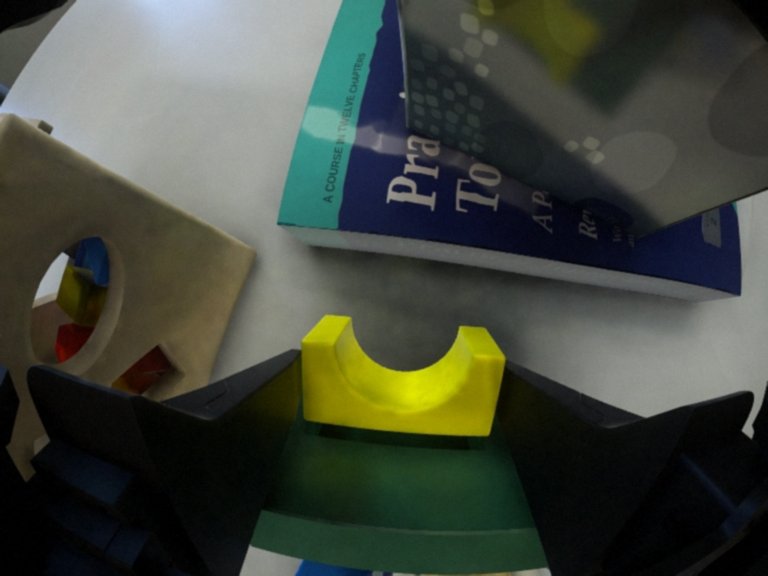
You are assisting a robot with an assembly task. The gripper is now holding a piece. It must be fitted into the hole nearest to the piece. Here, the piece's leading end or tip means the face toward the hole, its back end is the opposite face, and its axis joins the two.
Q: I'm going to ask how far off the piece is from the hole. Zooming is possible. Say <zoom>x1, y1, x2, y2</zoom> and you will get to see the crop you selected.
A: <zoom>240, 276, 540, 576</zoom>
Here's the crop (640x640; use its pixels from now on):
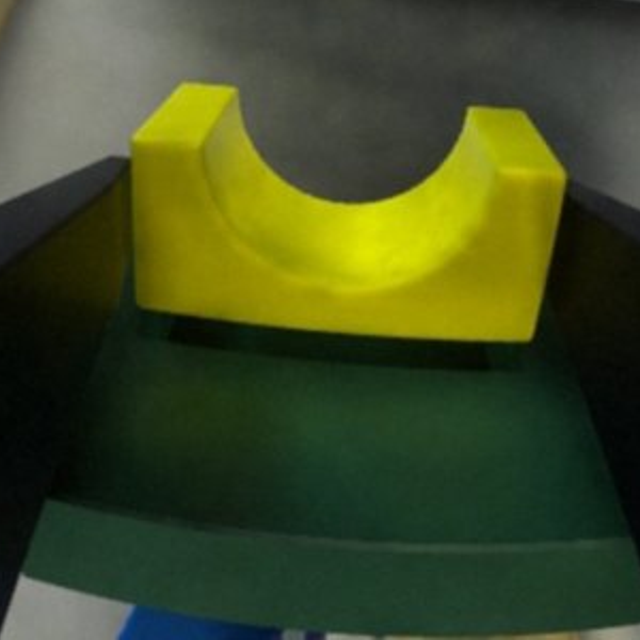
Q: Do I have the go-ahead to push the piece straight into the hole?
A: Not yet. Tilt the piece's back end 7° toward the viewer, pivoting on its leading end. Shift the piece 3 mm away from the viewer. Then guide it straight in.
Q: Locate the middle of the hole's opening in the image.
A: [334, 299]
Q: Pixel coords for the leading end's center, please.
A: [337, 284]
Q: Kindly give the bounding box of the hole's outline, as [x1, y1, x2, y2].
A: [133, 230, 525, 372]
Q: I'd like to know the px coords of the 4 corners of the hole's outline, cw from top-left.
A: [180, 230], [498, 258], [525, 372], [133, 336]
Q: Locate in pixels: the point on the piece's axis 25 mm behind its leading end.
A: [349, 143]
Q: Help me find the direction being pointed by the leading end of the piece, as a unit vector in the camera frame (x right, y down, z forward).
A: [-0.06, 0.98, 0.19]
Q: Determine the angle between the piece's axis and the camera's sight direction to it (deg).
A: 59°
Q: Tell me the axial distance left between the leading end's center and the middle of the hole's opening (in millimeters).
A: 6 mm
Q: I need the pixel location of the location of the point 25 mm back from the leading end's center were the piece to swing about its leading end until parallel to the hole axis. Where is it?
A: [350, 151]
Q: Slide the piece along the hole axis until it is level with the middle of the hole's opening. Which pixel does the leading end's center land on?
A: [334, 309]
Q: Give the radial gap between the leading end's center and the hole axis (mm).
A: 3 mm
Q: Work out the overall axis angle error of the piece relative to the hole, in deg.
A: 7°
